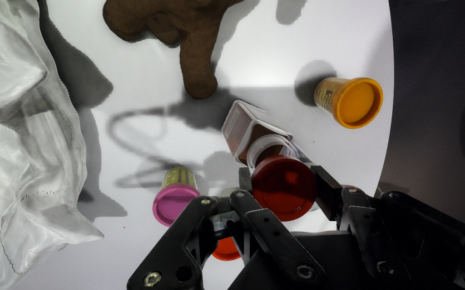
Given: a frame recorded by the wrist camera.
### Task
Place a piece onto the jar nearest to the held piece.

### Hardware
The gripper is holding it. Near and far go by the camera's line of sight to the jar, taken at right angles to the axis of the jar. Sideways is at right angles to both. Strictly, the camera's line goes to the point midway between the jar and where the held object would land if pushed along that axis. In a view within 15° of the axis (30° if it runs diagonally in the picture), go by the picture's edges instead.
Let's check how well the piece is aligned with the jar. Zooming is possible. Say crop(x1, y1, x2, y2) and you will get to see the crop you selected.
crop(230, 110, 340, 220)
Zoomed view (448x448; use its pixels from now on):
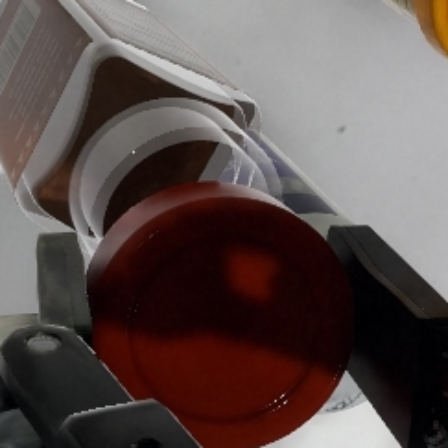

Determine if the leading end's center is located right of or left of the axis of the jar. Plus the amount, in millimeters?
Left, 5.9 mm

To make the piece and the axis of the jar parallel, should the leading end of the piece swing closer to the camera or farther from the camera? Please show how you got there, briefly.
If it were straight, the piece would be seen about 40° from end-on
It's seen about 22° from end-on
Its rear end leans 40 - 22 = 18° closer to the camera, so its leading end points farther from the camera
=> Closer

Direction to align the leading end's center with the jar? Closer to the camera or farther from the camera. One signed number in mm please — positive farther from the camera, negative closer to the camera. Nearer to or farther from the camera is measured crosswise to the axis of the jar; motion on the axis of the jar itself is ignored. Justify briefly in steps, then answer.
Leading end at (205, 303), jar at (187, 221)
Gap along the axis ≈ 14.3 mm
Pushed straight on, it lands at (177, 262)
Its miss has a component of 28.1 px farther from the camera
Scale that way ≈ 4.32 px/mm
Offset = 28.1 / 4.32 = 6.5 mm
=> -6.5
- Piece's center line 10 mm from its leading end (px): (218, 322)
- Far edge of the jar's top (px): (233, 287)
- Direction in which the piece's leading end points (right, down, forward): [-0.01, -0.14, 0.99]
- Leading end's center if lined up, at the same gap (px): (216, 260)
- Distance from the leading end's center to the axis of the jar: 8.8 mm
